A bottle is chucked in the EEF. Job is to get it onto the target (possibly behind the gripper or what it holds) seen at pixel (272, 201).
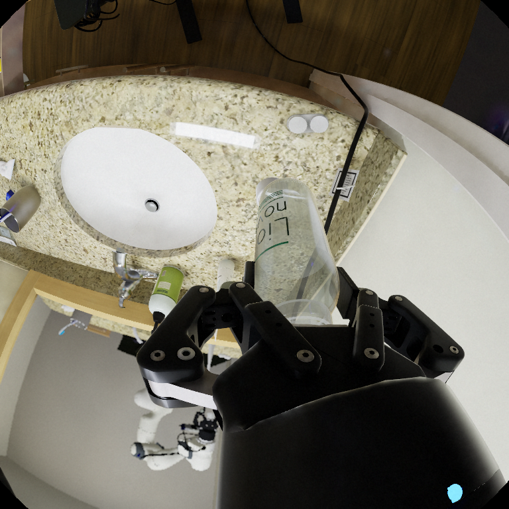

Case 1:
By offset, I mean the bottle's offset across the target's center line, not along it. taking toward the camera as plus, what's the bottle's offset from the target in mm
+3 mm
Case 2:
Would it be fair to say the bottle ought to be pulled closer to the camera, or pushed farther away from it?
pushed
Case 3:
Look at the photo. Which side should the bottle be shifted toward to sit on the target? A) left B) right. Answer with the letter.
A
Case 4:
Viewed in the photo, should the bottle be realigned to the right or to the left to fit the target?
Left
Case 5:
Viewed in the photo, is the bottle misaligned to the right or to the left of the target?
Right
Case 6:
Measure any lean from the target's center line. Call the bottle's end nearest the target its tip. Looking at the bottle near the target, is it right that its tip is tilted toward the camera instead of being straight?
No
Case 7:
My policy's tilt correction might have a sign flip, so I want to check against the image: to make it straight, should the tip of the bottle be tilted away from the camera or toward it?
The tip should be tilted toward the camera.
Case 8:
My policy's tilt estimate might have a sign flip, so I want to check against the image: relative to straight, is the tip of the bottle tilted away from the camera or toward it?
The tip is tilted away from the camera.
